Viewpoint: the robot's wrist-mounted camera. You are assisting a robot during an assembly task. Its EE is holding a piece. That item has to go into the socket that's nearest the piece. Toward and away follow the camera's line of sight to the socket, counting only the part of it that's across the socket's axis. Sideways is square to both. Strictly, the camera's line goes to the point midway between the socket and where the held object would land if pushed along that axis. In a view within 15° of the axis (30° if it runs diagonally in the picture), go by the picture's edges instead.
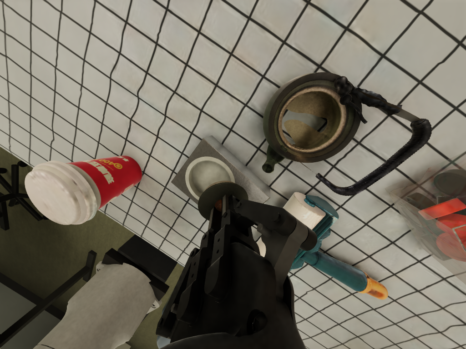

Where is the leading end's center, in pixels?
(222, 197)

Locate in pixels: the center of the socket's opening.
(209, 182)

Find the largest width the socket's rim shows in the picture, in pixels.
45

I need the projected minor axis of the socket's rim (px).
39

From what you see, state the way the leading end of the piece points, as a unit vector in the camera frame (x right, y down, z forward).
[-0.22, -0.50, 0.84]

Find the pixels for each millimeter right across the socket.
0.7

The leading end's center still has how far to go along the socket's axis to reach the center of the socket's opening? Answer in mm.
Hard to tell from this far: probably 13 to 36 mm. A closer look would settle it.

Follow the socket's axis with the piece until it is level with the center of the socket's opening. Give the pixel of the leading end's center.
(226, 190)

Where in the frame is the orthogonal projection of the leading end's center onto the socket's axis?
(203, 188)

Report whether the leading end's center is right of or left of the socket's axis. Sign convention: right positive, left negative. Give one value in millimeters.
26

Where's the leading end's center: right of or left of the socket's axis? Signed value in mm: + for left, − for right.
-26

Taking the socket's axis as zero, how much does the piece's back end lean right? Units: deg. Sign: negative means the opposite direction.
26.2

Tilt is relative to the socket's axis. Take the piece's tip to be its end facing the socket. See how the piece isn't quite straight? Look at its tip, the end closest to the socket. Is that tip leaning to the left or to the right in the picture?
Left
